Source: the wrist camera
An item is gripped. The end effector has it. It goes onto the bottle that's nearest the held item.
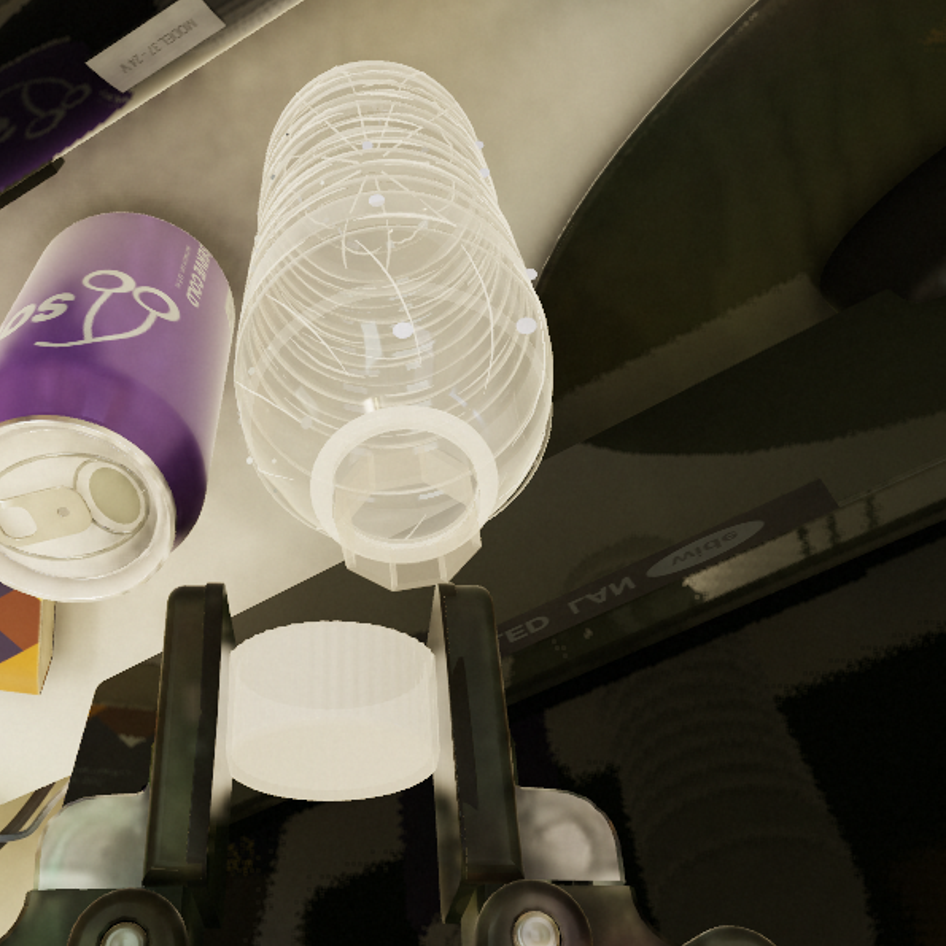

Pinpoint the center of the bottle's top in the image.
(409, 535)
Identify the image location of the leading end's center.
(331, 671)
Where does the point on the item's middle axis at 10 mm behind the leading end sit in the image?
(331, 740)
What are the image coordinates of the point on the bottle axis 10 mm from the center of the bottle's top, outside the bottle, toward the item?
(414, 575)
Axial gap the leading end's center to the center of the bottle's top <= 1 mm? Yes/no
No
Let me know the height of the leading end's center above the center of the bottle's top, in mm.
30.1
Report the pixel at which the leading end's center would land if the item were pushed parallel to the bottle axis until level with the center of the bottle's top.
(331, 535)
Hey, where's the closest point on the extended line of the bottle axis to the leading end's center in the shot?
(423, 670)
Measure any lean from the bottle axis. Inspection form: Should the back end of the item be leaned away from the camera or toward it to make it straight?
The back end should be leaned 19° toward the camera.
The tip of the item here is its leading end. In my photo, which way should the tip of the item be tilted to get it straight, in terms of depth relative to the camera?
Away from the camera
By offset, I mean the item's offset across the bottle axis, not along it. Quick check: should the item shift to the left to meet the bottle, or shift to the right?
It should shift to the right.
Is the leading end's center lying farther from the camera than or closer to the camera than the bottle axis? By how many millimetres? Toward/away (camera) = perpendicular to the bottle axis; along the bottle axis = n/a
0.8 mm closer
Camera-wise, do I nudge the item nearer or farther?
farther
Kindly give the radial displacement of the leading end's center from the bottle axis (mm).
12.5
